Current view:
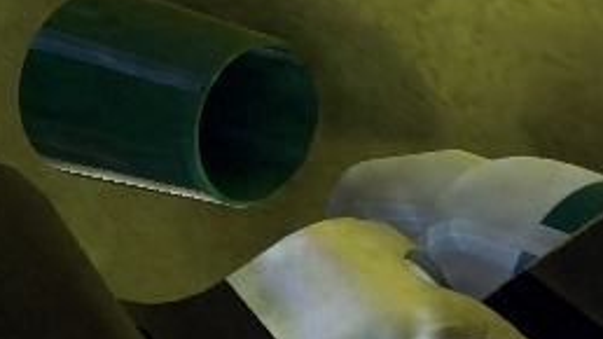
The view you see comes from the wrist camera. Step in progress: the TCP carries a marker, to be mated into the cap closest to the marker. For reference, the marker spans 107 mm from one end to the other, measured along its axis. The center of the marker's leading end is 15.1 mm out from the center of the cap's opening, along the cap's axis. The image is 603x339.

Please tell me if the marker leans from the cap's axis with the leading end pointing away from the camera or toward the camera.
Away
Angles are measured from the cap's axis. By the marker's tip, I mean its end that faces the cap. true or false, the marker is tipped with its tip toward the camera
false
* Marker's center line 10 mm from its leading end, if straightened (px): (453, 231)
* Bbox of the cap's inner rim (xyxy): [197, 45, 315, 202]
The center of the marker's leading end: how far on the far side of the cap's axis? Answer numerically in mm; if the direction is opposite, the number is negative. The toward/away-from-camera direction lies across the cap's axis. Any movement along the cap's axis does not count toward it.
0
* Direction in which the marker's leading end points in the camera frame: [-0.70, -0.17, 0.69]
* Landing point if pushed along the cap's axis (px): (242, 170)
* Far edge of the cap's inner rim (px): (311, 139)
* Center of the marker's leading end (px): (364, 205)
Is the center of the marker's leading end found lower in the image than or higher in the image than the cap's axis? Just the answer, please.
Lower
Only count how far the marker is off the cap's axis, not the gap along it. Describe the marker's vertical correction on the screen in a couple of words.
Move it up
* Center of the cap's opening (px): (258, 124)
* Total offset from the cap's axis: 4 mm
